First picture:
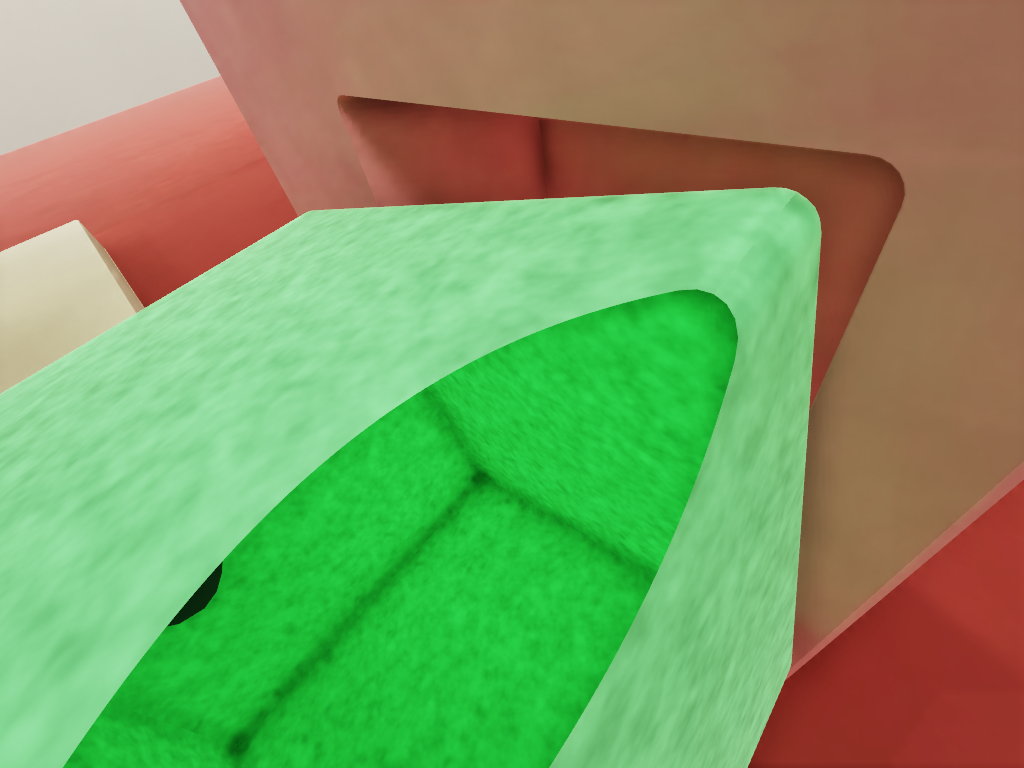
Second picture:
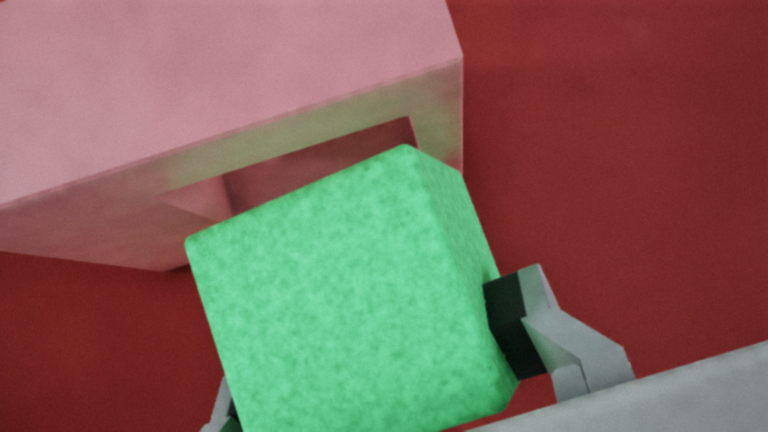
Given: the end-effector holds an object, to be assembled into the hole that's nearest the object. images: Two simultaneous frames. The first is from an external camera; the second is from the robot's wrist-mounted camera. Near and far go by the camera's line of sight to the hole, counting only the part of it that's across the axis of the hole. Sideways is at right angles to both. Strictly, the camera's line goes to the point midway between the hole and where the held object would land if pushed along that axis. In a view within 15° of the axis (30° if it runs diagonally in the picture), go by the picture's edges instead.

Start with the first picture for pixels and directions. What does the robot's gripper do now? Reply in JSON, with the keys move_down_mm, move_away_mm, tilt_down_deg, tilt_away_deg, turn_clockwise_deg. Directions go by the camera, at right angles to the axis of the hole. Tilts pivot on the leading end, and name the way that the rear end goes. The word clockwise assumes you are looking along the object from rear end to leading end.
{"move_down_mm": -5.7, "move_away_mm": 0.3, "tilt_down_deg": -4, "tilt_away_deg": 1, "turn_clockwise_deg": 12}
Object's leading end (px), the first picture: [545, 420]
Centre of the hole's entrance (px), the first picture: [543, 360]
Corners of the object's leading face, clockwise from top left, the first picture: [315, 205], [836, 168], [795, 656], [483, 473]
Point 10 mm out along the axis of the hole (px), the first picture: [488, 409]
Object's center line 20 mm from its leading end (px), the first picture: [427, 551]
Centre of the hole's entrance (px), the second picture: [308, 181]
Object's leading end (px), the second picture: [335, 199]
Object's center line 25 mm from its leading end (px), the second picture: [368, 293]
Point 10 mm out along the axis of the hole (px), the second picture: [319, 219]
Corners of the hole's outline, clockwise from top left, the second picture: [149, 197], [410, 114], [425, 170], [236, 228]
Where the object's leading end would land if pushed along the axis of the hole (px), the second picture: [328, 178]
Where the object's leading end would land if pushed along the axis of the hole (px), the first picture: [574, 392]
